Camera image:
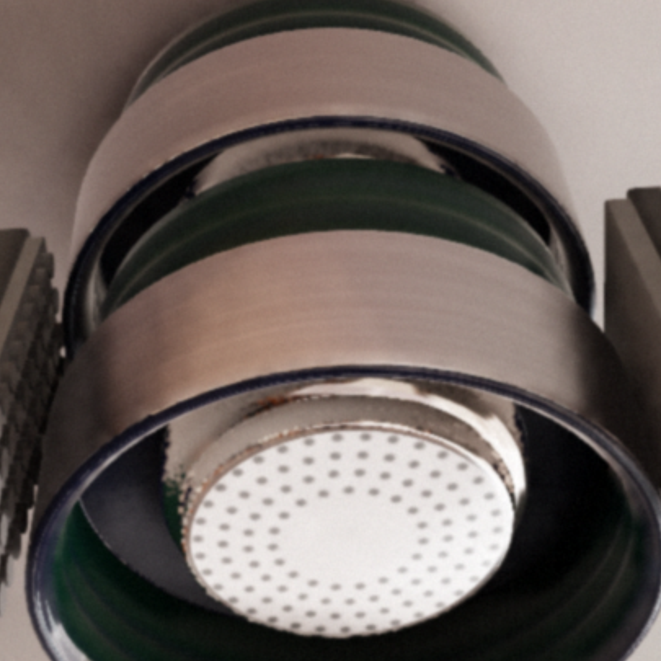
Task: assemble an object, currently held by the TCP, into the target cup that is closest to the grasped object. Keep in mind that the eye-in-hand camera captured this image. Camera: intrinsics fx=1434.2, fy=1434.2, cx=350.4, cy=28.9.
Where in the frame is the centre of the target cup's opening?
[331, 333]
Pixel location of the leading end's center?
[336, 338]
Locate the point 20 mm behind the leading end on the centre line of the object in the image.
[344, 465]
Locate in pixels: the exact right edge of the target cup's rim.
[585, 312]
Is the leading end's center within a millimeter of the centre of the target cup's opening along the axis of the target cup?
Yes
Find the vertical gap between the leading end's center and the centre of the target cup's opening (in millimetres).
0.9
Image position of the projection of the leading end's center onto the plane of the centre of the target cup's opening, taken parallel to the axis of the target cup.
[336, 334]
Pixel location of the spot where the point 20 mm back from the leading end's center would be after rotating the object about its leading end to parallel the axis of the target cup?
[346, 463]
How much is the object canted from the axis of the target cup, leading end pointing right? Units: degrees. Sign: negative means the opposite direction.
+1
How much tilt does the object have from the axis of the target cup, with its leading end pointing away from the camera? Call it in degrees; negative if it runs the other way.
-1
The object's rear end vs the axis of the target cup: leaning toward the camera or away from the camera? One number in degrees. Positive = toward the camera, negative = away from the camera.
-1
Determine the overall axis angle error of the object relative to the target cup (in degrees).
1
